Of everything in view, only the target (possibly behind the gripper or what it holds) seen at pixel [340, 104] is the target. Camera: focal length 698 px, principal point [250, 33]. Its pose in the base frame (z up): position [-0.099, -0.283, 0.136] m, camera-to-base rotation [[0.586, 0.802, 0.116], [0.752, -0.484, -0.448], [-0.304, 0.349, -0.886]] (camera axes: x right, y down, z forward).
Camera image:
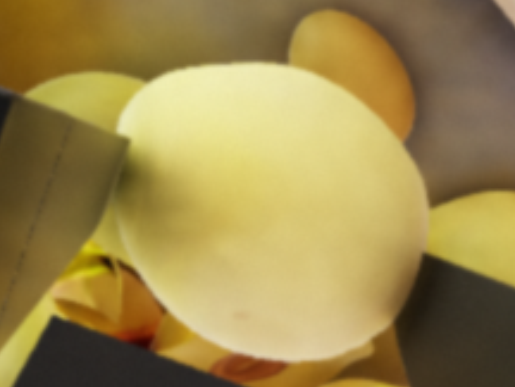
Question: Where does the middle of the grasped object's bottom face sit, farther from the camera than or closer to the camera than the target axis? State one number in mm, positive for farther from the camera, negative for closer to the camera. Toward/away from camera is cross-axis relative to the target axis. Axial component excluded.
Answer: 7.1
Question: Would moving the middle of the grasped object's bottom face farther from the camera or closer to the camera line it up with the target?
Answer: Closer
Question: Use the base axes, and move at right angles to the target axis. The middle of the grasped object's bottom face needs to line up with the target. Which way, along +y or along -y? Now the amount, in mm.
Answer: 8.9 mm +y
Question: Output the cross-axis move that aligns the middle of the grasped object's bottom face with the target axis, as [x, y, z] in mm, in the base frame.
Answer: [0.9, 8.9, 0.0]
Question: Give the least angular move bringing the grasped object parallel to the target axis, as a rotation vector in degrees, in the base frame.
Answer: [0, -14, 0]
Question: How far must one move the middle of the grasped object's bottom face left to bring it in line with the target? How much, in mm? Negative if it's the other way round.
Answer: -5.5
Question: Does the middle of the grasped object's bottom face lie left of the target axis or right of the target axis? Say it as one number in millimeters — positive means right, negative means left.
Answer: -5.5
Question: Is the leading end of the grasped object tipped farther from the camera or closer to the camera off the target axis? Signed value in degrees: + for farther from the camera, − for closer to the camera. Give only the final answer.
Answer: -7.8
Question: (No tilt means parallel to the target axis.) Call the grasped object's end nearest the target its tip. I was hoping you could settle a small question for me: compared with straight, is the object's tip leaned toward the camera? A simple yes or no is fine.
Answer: Yes
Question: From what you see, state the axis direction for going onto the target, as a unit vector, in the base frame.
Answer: [0.00, 0.00, -1.00]
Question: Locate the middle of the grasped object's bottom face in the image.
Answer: [270, 196]
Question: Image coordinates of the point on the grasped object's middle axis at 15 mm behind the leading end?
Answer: [259, 255]
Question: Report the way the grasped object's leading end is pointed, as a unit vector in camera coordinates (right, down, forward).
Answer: [0.15, -0.54, 0.83]
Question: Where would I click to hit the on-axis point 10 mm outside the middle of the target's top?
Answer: [332, 123]
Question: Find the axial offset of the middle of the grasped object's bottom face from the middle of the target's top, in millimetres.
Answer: 35.2
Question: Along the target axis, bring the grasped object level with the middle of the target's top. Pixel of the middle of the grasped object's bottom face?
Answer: [309, 117]
